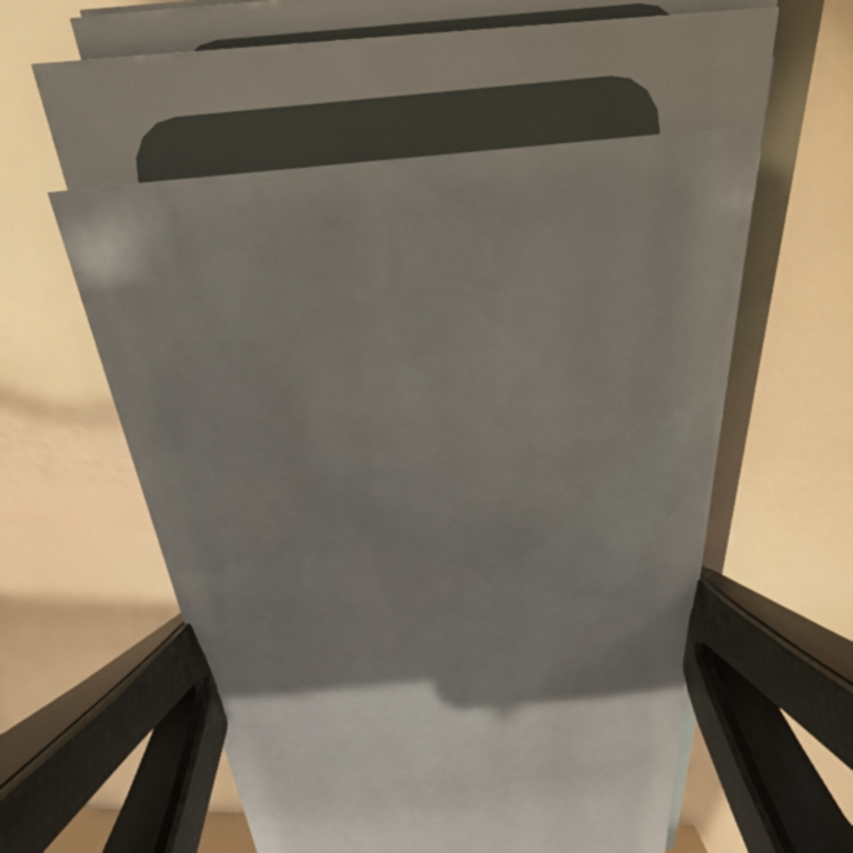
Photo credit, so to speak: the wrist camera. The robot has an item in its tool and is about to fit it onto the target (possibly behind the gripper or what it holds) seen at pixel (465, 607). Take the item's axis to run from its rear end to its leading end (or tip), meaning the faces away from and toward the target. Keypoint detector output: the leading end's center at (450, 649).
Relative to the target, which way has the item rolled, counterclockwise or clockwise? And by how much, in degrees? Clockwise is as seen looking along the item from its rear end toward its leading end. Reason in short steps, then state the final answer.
Across its leading end, its midline runs from (209, 668) to (690, 629)
Matched to the target, that would run from (209, 669) to (690, 628)
So it's rolled about 0°
Answer: 0 degrees
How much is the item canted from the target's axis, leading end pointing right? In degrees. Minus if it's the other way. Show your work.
Leading end at (450, 649)
10 mm back along its center line: (454, 697)
If it were straight, that would be at (454, 698)
The difference has a component of 0.3 px right
At about 6.44 px/mm, that's 0.3 / 6.44 = 0.0 mm
Its rear end leans asin(0.0 / 10) = 0° that way
Answer: 0
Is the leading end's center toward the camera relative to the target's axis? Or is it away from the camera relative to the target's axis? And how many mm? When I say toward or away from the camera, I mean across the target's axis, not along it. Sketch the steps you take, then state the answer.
Leading end at (450, 649), target at (465, 607)
Gap along the axis ≈ 5.1 mm
Pushed straight on, it lands at (448, 627)
Its miss has a component of 18.3 px away from the camera
Scale that way ≈ 4.36 px/mm
Offset = 18.3 / 4.36 = 4.2 mm
Answer: Away, 4.2 mm
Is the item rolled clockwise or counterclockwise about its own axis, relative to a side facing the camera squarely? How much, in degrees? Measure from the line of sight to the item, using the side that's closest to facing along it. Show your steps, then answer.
Across its leading end, its midline runs from (209, 668) to (690, 629)
Square to the camera, that would run from (210, 672) to (690, 626)
So it's rolled about 1° clockwise
Answer: Clockwise, 1 degree
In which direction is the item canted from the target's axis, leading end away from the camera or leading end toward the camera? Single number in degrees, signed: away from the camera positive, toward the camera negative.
1
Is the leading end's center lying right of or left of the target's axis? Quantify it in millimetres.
Left, 3.6 mm
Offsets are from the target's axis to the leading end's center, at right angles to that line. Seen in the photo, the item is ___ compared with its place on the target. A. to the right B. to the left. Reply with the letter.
B
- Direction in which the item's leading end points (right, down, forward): [-0.03, -0.37, 0.93]
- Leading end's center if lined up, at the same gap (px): (468, 628)
